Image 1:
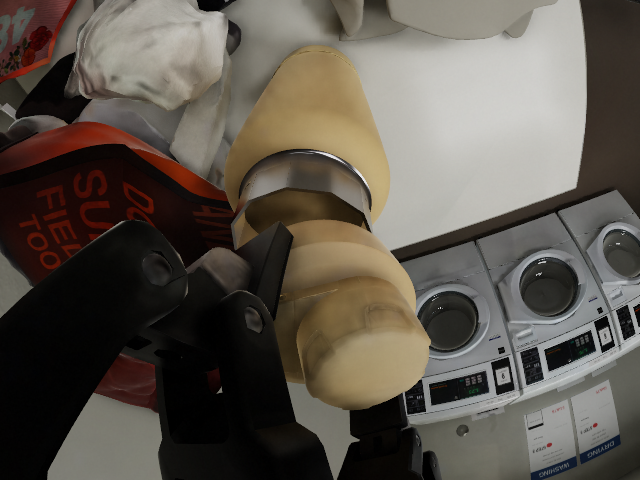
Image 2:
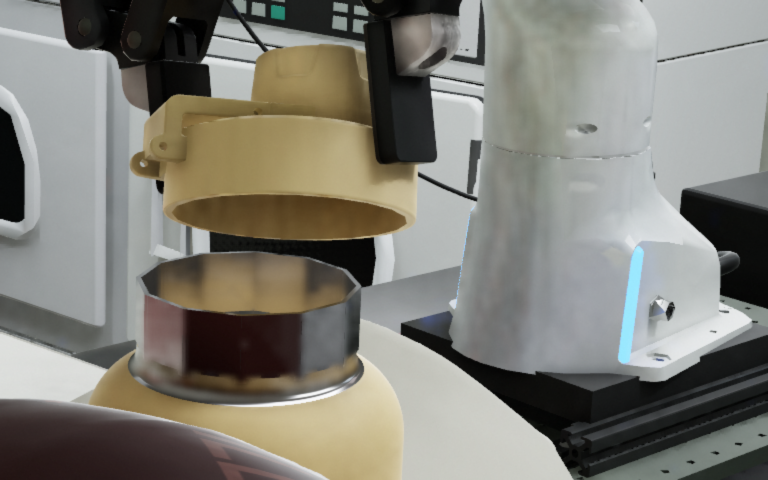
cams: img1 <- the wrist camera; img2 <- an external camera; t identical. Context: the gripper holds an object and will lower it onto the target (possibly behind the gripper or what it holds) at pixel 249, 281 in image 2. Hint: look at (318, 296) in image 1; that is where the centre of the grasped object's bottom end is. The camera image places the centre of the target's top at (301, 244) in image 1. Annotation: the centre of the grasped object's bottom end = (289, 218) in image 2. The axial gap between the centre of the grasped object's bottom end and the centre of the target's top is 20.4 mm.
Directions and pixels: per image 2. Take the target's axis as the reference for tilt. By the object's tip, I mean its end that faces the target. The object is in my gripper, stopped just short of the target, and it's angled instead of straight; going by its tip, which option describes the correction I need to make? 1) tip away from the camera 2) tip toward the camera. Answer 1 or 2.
1
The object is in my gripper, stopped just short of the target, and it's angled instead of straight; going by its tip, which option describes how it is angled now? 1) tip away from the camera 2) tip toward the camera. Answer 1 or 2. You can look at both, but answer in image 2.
2
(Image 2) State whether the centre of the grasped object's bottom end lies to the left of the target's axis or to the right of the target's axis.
right
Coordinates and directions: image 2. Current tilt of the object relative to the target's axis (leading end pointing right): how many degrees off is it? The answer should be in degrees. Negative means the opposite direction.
-0.7
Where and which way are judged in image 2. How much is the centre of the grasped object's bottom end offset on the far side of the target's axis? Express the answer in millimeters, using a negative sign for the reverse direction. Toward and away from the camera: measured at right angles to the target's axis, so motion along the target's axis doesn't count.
-6.2
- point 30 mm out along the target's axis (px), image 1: (296, 306)
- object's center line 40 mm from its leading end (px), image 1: (336, 371)
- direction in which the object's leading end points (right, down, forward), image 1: [-0.14, -0.41, 0.90]
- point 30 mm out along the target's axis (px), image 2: (252, 177)
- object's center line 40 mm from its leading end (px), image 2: (295, 77)
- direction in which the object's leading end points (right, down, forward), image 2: [-0.03, 0.98, -0.18]
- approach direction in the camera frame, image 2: [-0.04, 0.96, 0.26]
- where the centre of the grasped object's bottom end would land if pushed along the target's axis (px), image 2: (287, 289)
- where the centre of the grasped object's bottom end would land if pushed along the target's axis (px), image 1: (319, 258)
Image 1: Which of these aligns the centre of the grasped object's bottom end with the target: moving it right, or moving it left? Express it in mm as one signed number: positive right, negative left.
-8.4
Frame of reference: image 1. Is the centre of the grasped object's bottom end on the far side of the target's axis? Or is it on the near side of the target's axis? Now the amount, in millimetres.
far side, 9.0 mm
